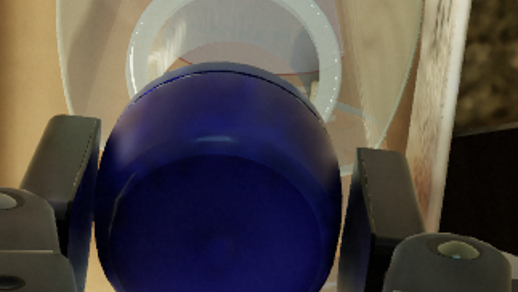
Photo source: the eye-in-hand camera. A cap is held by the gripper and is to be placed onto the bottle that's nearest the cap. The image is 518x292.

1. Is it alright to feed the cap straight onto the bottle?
Not yet. Tilt the cap's back end 4° toward the camera, pivoting on its leading end. Then slide it straight on.
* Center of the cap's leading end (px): (221, 161)
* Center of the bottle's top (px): (230, 117)
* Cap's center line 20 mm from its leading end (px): (216, 239)
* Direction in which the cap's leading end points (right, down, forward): [0.02, -0.46, 0.89]
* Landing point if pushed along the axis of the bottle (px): (224, 120)
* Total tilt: 4°
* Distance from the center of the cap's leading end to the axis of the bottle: 1.0 mm
